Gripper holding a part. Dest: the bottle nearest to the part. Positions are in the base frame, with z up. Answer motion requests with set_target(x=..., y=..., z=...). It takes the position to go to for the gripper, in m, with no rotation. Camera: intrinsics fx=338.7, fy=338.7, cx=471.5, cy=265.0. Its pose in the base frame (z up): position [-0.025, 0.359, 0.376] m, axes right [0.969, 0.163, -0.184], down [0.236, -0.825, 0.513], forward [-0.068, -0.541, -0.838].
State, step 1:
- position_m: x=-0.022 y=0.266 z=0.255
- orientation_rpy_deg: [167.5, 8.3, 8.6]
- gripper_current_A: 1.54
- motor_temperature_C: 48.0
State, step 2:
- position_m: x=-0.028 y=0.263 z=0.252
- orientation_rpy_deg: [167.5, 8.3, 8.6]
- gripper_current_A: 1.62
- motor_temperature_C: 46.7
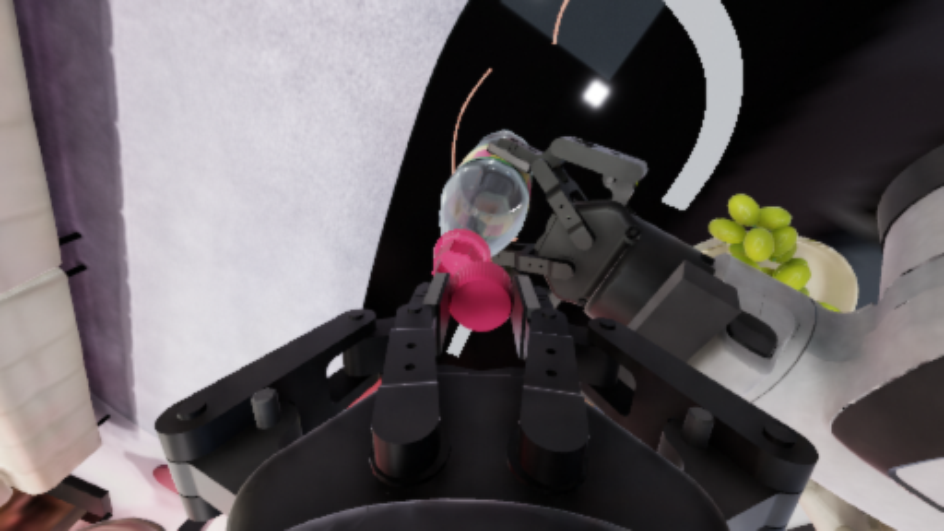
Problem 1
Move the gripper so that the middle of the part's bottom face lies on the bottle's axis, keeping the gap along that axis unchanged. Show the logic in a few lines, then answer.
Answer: Now at x=-0.028 y=0.263 z=0.252
Move by x=-0.015 y=0.001 z=0.000
x: -0.028 - 0.015 = -0.043
y: 0.263 + 0.001 = 0.264
z: 0.252 + 0.000 = 0.252
=> set_target(x=-0.043, y=0.264, z=0.252)
